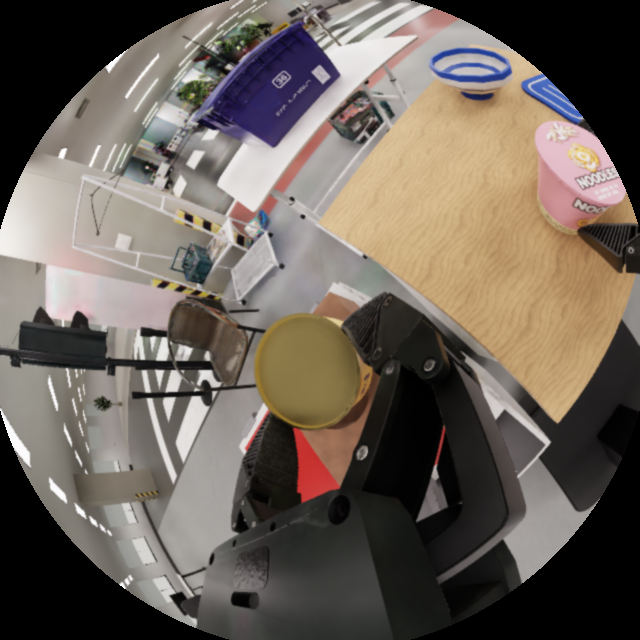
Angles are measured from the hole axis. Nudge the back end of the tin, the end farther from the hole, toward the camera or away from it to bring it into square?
Away from it
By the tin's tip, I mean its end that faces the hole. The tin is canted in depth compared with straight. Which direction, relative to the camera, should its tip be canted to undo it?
Toward the camera
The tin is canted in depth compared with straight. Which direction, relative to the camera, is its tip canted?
Away from the camera
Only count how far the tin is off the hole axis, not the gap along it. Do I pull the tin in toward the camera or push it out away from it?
Push it out away from the camera, 8.6 mm.
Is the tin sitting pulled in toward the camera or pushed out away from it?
Pulled in toward the camera, 8.6 mm.
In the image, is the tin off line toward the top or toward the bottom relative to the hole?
Toward the top
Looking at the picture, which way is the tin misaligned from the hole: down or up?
Up
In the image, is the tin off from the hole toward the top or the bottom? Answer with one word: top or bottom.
top
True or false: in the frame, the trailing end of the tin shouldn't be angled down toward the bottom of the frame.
True
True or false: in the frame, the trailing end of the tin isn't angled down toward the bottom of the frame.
False
